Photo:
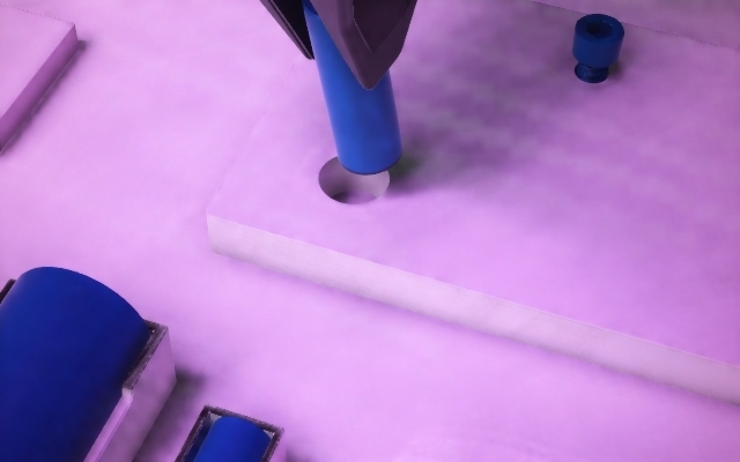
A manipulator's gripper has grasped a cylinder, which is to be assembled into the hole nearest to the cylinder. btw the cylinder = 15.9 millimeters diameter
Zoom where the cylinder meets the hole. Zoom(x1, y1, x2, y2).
zoom(240, 30, 460, 250)
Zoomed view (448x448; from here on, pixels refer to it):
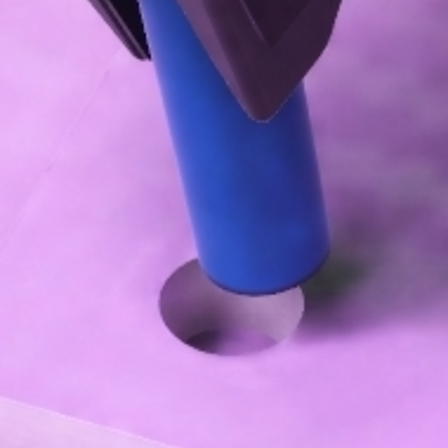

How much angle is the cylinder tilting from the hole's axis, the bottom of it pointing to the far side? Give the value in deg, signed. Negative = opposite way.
1

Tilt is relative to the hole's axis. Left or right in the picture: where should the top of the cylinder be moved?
Right

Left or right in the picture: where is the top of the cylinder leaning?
Left
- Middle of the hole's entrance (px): (231, 302)
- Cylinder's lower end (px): (265, 249)
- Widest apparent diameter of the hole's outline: 142 px
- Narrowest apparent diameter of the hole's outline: 102 px
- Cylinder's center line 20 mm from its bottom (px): (240, 128)
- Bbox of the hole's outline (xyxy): [160, 251, 302, 353]
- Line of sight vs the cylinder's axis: 44 degrees
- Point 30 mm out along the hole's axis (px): (232, 117)
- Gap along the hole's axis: 9.3 mm
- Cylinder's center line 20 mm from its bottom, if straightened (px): (267, 124)
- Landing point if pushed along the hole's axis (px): (264, 303)
